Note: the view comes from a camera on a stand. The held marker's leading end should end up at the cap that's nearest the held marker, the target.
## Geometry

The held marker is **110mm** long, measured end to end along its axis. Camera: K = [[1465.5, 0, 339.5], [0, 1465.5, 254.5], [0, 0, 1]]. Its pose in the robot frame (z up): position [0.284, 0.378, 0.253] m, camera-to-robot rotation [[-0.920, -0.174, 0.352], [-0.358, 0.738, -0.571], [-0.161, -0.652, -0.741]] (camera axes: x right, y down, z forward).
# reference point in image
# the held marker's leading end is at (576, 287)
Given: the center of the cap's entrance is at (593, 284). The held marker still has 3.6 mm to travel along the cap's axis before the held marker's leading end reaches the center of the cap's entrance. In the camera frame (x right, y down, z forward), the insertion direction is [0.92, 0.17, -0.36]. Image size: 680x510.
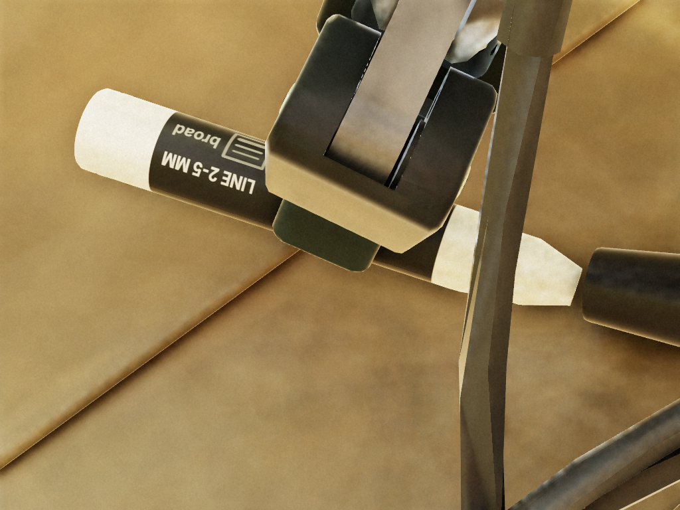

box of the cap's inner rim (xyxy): [583, 249, 602, 319]
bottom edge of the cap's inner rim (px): (586, 319)
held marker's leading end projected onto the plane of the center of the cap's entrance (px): (593, 290)
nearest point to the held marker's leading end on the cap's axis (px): (575, 281)
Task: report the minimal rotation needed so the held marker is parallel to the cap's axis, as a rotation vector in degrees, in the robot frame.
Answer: [0, 14, -1]
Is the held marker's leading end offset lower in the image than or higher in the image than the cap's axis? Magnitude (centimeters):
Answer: lower, 0.1 cm
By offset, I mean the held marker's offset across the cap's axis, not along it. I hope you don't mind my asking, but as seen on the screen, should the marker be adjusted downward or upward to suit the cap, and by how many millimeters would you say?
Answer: Upward, 1 mm
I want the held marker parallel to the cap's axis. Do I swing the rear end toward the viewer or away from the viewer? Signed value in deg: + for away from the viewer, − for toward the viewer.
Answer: 11.3
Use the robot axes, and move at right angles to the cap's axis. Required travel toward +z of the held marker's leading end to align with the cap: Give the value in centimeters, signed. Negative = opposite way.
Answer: 0.2
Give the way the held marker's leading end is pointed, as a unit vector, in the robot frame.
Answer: [-0.97, -0.01, -0.23]
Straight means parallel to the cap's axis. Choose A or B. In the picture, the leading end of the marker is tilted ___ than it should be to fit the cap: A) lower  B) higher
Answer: A
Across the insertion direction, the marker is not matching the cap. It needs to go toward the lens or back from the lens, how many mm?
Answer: Toward the lens, 2 mm.
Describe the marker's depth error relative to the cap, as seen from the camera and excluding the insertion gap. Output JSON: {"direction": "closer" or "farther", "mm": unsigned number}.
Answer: {"direction": "farther", "mm": 2}
